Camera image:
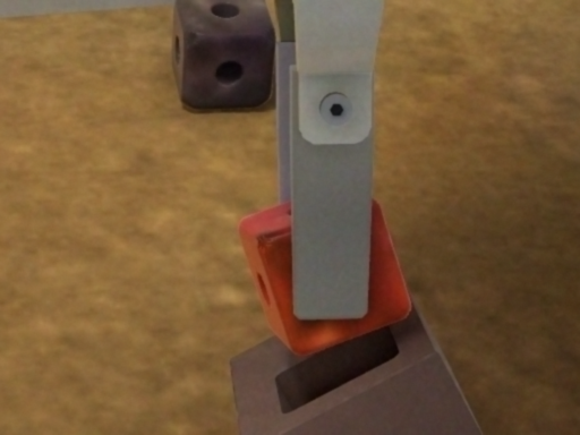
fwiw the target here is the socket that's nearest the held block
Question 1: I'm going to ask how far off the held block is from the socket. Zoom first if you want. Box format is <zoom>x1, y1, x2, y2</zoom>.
<zoom>220, 175, 480, 435</zoom>
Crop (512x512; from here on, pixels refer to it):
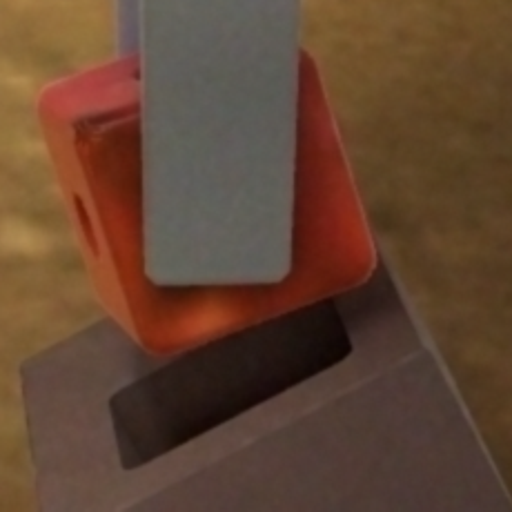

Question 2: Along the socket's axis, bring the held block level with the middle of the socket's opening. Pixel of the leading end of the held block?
(268, 347)

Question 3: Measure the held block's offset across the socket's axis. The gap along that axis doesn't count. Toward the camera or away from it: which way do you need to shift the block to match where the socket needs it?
Toward

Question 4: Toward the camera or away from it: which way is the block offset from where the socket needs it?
Away

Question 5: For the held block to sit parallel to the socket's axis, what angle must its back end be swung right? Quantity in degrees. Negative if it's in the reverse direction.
-10.1

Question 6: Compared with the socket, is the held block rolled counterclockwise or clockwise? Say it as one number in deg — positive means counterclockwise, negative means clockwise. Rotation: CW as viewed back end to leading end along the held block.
+9.1

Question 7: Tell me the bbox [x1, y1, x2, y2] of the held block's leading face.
[102, 231, 384, 367]

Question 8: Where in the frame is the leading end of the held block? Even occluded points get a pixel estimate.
(240, 297)

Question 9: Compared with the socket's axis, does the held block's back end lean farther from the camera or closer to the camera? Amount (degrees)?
Farther, 0.4 degrees

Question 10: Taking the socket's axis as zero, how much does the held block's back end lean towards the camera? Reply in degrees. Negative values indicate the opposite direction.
-0.4

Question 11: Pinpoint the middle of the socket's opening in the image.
(227, 375)

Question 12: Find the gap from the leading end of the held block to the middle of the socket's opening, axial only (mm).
8.2 mm

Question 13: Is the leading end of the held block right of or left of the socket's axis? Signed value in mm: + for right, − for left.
+6.7

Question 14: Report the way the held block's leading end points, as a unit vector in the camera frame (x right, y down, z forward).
[0.30, 0.93, 0.22]

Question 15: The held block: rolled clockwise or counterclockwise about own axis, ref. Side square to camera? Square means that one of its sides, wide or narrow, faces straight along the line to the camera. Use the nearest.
Counterclockwise

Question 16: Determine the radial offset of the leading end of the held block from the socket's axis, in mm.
7.0 mm
